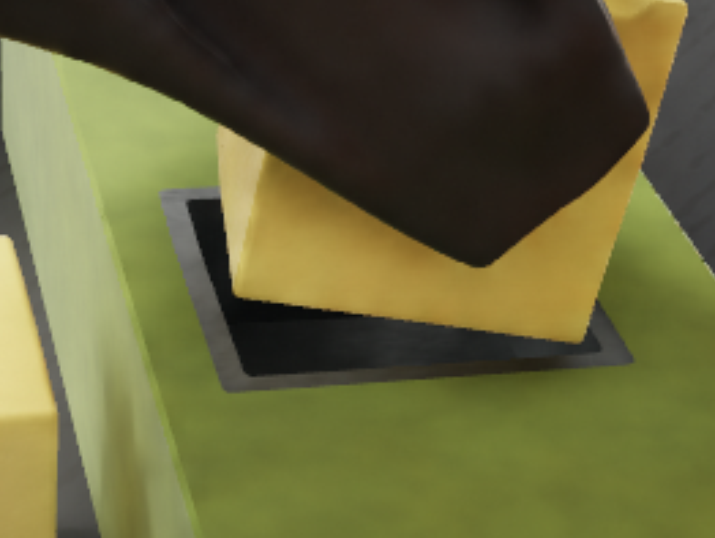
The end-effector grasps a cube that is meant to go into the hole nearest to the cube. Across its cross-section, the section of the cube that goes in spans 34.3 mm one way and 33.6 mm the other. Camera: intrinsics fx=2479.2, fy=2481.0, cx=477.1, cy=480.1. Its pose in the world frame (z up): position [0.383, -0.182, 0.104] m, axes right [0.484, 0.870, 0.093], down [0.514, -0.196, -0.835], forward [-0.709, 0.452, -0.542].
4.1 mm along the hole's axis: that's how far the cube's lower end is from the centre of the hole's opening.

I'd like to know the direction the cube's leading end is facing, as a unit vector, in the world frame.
[-0.05, -0.14, -0.99]

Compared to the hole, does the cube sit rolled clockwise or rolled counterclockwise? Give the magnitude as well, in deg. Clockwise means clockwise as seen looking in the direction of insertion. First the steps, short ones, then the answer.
Across its leading end, its midline runs from x=221, y=211 to x=555, y=264
Matched to the hole, that would run from x=223, y=221 to x=550, y=253
So it's rolled about 7° clockwise
Answer: 7 degrees clockwise

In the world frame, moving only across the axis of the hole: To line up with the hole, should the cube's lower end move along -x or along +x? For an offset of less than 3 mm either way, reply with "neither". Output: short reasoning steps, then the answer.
Move right ≈ -0.3 mm, along [0.49, 0.87, 0.00]
Move farther from the camera ≈ 0.1 mm, along [-0.87, 0.49, 0.00]
x: -0.3 × 0.49 + 0.1 × -0.87 = -0.2 mm
Answer: neither

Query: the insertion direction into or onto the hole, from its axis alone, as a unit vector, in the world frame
[0.00, 0.00, -1.00]

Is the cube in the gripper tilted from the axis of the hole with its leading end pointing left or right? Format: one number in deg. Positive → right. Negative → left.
-8

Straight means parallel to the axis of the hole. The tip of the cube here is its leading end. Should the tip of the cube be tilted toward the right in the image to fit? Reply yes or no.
yes

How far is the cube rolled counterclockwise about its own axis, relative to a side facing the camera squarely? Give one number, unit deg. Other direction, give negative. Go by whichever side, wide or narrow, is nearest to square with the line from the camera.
13

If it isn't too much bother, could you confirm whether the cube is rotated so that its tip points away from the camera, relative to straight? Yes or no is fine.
No
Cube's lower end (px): x=391, y=238
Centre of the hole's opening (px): x=385, y=274
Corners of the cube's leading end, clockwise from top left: x=212, y=133, x=528, y=185, x=585, y=351, x=231, y=298
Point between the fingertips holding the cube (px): x=505, y=103
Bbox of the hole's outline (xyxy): [181, 187, 607, 376]
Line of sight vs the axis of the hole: 62 degrees
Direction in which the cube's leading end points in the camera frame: [-0.24, 0.83, 0.51]
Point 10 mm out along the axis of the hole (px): x=392, y=182
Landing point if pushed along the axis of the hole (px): x=388, y=275
